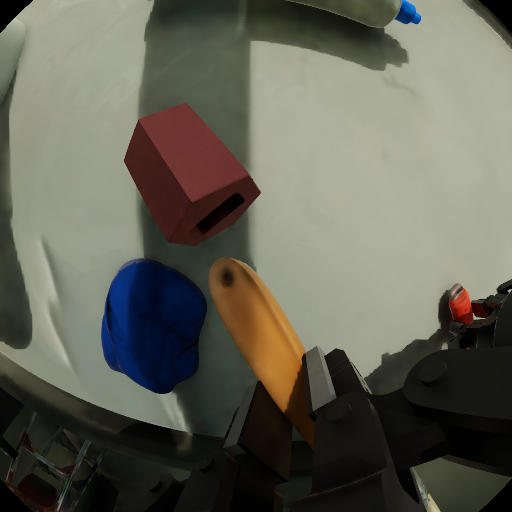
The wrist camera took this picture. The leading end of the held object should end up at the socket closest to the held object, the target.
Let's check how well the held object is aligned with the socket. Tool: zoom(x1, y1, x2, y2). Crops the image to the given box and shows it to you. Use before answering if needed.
zoom(40, 150, 350, 460)
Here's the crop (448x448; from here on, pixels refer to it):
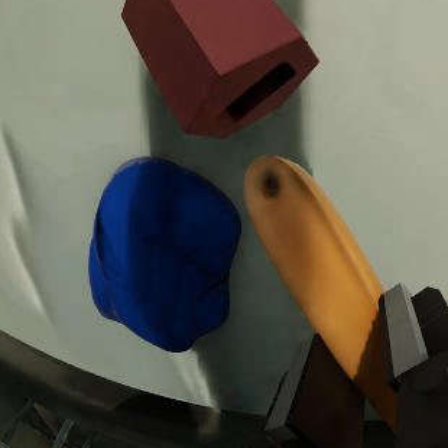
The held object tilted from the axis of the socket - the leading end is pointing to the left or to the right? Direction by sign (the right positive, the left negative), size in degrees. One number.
3
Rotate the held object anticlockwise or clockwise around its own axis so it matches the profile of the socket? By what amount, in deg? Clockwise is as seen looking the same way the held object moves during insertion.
6° clockwise
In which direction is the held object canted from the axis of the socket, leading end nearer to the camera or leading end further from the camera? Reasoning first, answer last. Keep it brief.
If it were straight, the held object would be seen about 78° from end-on
It's seen about 61° from end-on
Its back end leans 78 - 61 = 17° nearer to the camera, so its leading end points further from the camera
Answer: Further
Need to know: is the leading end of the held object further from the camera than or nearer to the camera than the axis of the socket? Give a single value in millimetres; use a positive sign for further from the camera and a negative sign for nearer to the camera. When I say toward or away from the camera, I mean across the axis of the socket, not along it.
1.4
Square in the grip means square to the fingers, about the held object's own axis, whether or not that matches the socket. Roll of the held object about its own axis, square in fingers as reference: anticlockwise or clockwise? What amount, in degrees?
7° anticlockwise
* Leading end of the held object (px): [260, 162]
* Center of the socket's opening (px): [257, 94]
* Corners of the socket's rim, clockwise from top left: [213, 119], [284, 59], [298, 73], [234, 124]
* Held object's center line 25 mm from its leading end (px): [299, 230]
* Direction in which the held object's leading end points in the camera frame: [-0.50, -0.74, 0.44]
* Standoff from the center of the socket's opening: 18.4 mm
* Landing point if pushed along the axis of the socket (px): [229, 116]
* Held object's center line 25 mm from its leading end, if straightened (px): [307, 229]
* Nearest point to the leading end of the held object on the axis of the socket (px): [289, 140]
